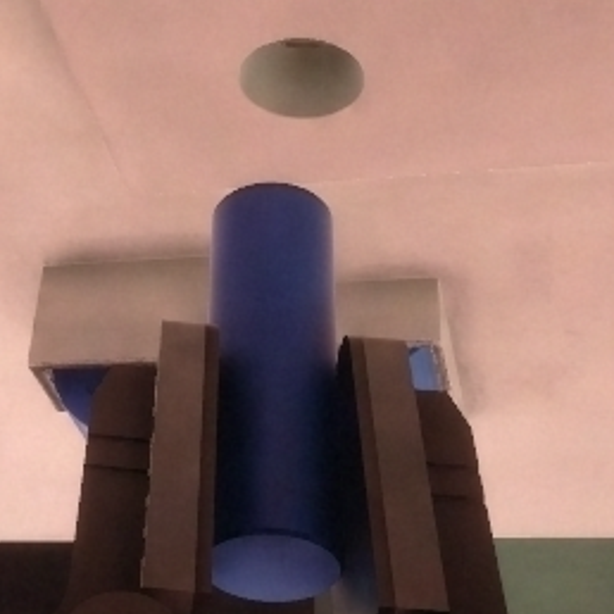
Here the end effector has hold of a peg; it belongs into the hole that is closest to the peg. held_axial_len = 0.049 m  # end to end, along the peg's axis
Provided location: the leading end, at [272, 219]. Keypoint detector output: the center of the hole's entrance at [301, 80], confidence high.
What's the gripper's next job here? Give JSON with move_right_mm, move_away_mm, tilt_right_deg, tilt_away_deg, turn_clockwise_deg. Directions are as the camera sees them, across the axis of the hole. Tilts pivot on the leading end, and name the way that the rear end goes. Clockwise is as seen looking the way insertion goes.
{"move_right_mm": 3.1, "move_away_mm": -7.5, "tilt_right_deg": -2, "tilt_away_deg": 6, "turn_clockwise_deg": 0}
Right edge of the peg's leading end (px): [332, 221]
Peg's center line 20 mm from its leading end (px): [271, 343]
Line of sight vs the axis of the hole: 50.3°
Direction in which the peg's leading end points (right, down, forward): [0.07, -0.69, 0.72]
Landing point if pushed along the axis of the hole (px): [277, 113]
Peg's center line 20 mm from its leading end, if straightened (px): [265, 353]
